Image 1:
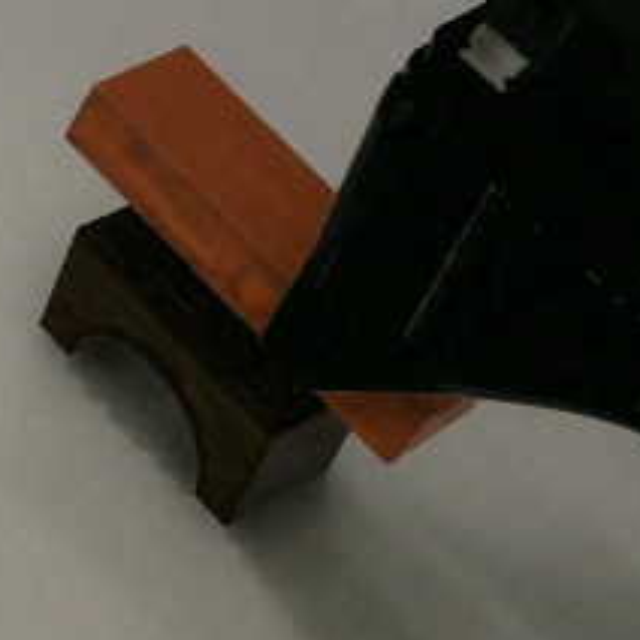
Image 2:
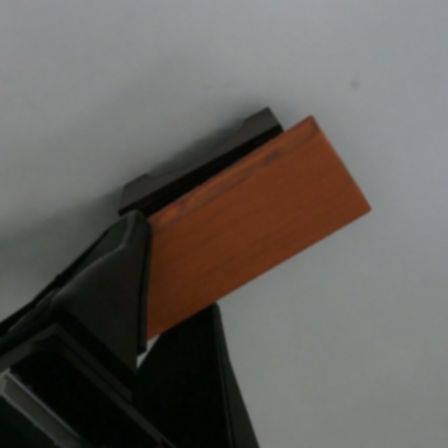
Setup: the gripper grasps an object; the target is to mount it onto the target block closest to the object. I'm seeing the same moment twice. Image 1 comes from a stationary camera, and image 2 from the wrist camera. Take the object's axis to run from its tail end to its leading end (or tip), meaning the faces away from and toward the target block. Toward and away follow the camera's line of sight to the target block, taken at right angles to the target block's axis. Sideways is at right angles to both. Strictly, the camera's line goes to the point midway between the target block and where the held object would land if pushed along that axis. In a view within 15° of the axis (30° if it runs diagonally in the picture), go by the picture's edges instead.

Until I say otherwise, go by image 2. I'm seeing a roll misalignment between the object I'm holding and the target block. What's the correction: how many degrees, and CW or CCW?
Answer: 6.1° CW
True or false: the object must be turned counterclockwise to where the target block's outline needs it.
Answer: False
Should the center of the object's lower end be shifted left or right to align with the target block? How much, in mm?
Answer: Right, 4 mm
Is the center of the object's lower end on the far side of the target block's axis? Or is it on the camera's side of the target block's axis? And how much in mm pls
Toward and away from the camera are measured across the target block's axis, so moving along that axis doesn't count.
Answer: Far side, 2 mm
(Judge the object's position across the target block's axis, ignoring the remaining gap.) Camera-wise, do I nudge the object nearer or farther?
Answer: nearer
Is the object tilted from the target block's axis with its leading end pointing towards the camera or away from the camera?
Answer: Towards
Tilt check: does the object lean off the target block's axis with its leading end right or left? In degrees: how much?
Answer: Right, 1.4°
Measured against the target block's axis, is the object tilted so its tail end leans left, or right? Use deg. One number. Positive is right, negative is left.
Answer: -1.4
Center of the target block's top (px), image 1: x=227, y=303
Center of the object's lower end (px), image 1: x=265, y=274
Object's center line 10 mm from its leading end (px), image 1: x=290, y=239
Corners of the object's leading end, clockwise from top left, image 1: x=61, y=137, x=153, y=95, x=470, y=411, x=386, y=468
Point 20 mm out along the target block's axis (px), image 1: x=261, y=232
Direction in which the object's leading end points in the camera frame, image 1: [-0.37, 0.57, 0.73]
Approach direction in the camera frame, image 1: [-0.23, 0.57, 0.79]
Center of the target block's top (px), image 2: x=219, y=206
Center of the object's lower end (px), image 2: x=211, y=228
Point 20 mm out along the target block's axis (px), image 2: x=223, y=229
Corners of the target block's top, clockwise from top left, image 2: x=115, y=211, x=281, y=122, x=322, y=202, x=161, y=285
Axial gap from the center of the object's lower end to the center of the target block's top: 12 mm
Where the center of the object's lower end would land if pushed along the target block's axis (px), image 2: x=209, y=215
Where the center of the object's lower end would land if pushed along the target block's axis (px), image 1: x=244, y=316
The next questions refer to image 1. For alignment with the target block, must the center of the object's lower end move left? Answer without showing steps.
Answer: Yes
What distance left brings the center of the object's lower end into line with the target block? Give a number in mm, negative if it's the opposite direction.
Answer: 4
